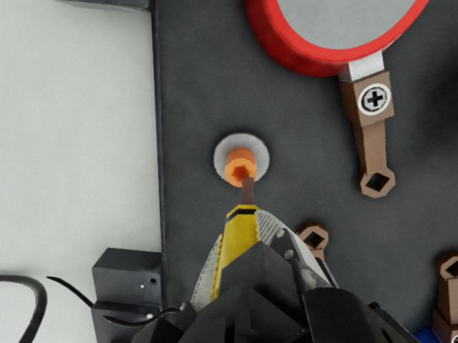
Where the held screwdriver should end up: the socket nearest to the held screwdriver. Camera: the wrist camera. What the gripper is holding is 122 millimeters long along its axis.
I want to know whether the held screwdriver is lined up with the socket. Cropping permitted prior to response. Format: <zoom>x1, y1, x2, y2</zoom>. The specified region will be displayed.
<zoom>210, 110, 310, 210</zoom>
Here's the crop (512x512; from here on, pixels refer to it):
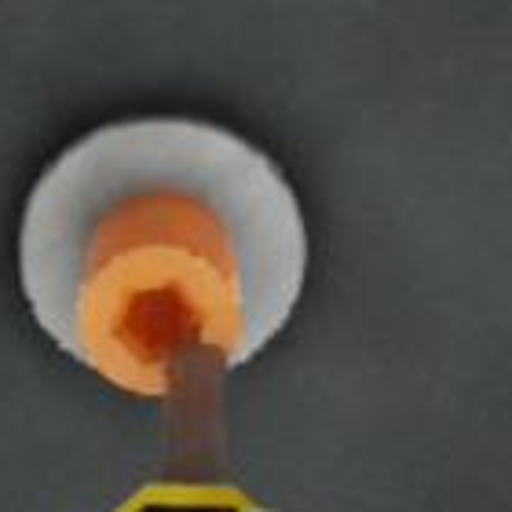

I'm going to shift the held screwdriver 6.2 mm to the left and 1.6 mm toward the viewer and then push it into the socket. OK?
Yes. It's already straight, so go ahead.

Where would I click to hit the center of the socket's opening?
[158, 322]

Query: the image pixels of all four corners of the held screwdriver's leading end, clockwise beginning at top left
[163, 347], [195, 318], [227, 347], [194, 376]

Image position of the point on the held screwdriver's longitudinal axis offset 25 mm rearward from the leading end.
[193, 416]

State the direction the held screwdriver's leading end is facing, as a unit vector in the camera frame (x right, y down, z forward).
[0.08, -0.39, 0.92]

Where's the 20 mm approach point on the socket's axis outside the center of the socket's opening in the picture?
[156, 373]

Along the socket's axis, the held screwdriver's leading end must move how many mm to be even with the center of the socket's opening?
6.5 mm

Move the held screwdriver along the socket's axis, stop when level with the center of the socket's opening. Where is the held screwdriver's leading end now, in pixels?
[194, 331]

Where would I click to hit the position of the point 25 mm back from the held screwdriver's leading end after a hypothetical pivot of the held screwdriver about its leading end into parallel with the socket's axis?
[197, 417]
